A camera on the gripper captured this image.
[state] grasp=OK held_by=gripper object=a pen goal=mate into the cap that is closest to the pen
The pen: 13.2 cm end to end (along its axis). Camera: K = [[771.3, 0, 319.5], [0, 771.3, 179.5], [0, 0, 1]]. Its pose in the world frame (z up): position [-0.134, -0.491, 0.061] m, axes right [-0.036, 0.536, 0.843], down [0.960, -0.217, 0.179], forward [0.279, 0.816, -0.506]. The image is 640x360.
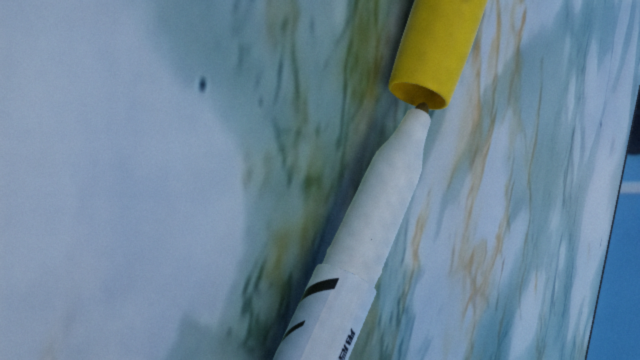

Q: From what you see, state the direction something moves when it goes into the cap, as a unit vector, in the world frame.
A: [-0.83, 0.56, 0.01]
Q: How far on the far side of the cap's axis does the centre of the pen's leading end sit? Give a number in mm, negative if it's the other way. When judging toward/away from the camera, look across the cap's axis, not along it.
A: 0
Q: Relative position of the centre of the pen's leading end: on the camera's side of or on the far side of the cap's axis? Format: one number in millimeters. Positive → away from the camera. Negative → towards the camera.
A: 0
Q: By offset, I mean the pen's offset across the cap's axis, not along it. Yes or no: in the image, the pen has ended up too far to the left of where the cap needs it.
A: No
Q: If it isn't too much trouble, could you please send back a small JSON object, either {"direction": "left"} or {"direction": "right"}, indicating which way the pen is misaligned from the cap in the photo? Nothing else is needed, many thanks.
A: {"direction": "right"}
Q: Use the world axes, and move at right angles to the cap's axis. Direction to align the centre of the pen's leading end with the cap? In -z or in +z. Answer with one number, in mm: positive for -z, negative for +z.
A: 1
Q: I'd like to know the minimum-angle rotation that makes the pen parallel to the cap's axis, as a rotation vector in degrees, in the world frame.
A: [-1, -1, 8]
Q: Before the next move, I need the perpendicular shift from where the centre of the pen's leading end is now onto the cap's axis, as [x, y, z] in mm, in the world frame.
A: [-0.6, -0.9, -1.1]
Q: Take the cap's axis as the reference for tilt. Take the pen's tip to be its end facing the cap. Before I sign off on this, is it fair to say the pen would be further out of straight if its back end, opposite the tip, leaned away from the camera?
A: No
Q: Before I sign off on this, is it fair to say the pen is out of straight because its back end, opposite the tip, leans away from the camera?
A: No
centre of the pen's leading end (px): (425, 103)
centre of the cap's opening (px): (417, 96)
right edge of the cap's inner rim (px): (444, 104)
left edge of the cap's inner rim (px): (391, 87)
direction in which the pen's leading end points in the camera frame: [0.41, -0.85, 0.32]
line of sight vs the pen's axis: 63.0°
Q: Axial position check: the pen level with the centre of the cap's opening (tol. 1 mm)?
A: yes
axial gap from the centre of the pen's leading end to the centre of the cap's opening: 1 mm
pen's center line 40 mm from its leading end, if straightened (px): (345, 333)
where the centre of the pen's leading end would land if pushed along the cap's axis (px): (426, 99)
